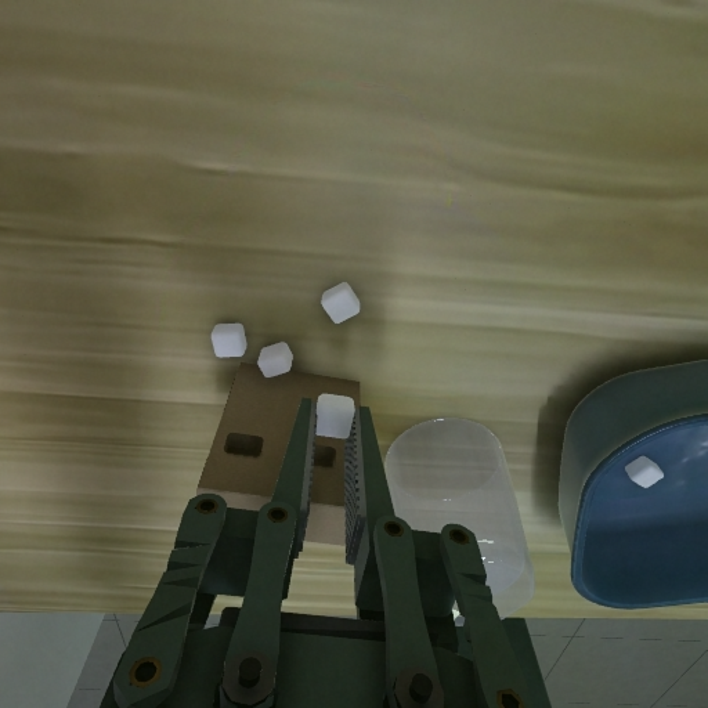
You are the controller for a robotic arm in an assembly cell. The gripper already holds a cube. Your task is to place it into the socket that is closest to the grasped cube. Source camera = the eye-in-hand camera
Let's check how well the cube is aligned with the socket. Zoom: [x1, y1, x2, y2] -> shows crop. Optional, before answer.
[270, 380, 410, 520]
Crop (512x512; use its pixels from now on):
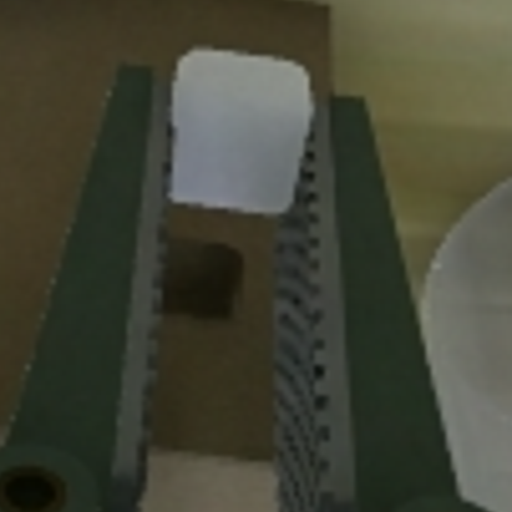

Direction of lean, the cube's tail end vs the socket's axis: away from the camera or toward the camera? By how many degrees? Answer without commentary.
away, 8.9°

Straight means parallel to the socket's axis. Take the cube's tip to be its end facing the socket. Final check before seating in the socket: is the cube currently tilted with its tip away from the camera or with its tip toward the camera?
It is tilted with its tip 8.9° toward the camera.

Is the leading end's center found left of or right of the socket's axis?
right

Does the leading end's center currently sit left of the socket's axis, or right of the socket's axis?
right

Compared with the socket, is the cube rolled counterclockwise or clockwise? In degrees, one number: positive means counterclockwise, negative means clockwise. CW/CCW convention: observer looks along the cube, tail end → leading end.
-0.6

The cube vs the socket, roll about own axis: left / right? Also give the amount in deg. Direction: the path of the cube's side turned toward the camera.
left, 0.6°

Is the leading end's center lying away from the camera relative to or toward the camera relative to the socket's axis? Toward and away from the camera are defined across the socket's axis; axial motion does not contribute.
toward

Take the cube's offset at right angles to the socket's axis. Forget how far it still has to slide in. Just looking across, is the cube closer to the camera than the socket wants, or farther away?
closer

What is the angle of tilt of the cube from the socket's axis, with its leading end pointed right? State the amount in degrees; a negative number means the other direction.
2.5

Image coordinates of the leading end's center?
[225, 187]

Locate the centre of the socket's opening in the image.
[178, 275]

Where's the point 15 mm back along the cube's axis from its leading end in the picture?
[245, 82]

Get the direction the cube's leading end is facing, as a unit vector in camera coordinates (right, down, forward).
[-0.18, 0.90, 0.39]

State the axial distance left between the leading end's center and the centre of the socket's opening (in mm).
22.5 mm

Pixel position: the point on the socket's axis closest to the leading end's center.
[208, 148]

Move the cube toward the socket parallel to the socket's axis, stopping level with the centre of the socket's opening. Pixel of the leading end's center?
[193, 315]

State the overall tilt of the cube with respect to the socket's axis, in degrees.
9.3°
